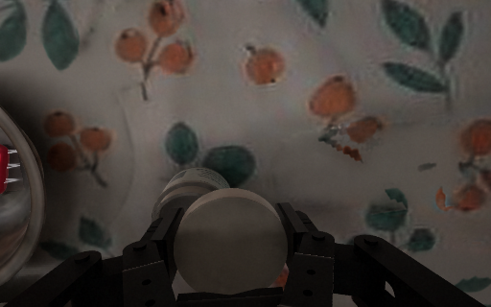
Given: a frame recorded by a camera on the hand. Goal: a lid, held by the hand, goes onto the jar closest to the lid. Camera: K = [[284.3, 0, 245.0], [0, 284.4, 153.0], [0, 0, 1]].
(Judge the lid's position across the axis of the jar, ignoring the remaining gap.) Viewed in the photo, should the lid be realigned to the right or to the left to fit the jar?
Left

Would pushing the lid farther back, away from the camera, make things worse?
No

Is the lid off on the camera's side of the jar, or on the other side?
the camera's side

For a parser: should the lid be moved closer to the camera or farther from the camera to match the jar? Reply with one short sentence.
It should be moved farther from the camera.
